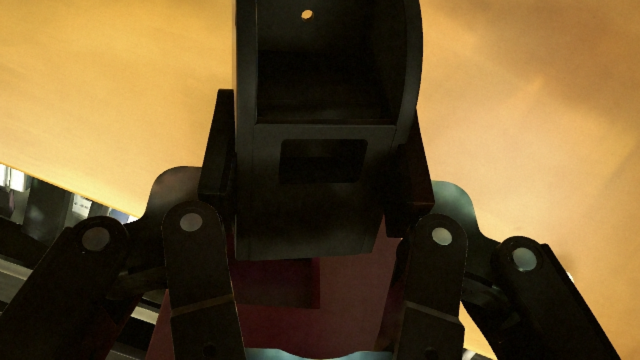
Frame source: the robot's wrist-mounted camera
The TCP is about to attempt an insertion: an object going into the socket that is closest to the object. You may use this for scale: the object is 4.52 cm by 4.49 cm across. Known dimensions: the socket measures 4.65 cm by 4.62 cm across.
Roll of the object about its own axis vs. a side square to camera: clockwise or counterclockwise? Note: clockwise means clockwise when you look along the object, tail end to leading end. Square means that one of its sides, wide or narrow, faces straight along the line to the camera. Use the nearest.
counterclockwise
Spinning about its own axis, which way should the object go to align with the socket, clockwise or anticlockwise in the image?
It should go clockwise.
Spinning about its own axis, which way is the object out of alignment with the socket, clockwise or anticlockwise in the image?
It's out anticlockwise.
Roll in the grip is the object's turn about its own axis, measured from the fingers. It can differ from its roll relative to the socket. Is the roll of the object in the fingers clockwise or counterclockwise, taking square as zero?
counterclockwise
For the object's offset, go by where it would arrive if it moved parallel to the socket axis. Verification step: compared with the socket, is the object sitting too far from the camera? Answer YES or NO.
NO
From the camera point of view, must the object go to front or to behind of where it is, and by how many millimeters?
To behind, 4.6 mm
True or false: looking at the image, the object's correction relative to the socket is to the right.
False
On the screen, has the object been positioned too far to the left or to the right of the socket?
It has been positioned too far to the right.
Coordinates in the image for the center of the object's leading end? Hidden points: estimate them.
x=296, y=209
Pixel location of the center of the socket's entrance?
x=264, y=257
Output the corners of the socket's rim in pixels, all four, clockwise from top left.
x=218, y=212, x=319, y=221, x=320, y=309, x=197, y=301
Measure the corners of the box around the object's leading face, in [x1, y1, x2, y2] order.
[231, 169, 372, 262]
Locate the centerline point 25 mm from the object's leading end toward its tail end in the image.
x=303, y=154
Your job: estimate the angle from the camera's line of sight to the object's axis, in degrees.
46
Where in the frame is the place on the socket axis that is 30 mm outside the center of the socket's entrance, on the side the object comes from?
x=269, y=205
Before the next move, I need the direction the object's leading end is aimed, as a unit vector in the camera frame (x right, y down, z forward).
[-0.13, 0.76, 0.64]
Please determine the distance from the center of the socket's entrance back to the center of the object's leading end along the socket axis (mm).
33.7
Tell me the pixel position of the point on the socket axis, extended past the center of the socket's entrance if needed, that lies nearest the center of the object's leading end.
x=269, y=197
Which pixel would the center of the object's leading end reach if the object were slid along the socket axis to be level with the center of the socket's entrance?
x=288, y=268
